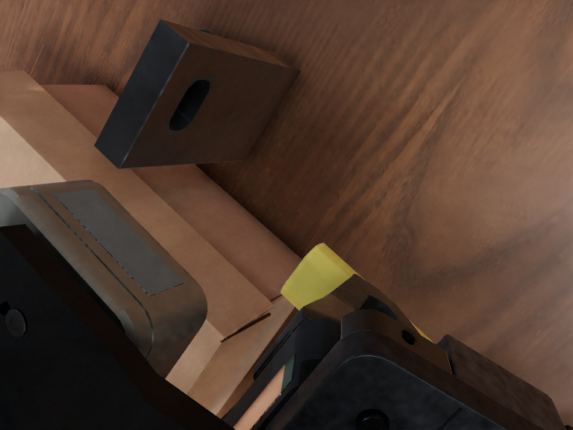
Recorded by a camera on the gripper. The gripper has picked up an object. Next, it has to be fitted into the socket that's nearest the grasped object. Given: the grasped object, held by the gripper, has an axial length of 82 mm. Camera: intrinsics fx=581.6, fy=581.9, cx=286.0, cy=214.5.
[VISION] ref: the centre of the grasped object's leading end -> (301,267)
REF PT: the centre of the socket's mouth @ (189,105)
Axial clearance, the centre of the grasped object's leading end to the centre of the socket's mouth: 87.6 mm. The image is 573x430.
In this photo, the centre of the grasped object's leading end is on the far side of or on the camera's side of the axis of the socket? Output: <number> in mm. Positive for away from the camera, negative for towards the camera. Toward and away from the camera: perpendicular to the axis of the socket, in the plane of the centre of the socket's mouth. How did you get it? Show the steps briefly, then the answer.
Leading end at (301,267), socket at (189,105)
Gap along the axis ≈ 87.6 mm
Pushed straight in, it lands at (143,123)
Its miss has a component of 22.2 px towards the camera
Scale that way ≈ 1.26 px/mm
Offset = 22.2 / 1.26 = 17.6 mm
So: -17.6
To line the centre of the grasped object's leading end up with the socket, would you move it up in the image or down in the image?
Up
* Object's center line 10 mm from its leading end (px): (321,286)
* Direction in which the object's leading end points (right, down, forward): [-0.72, -0.64, 0.28]
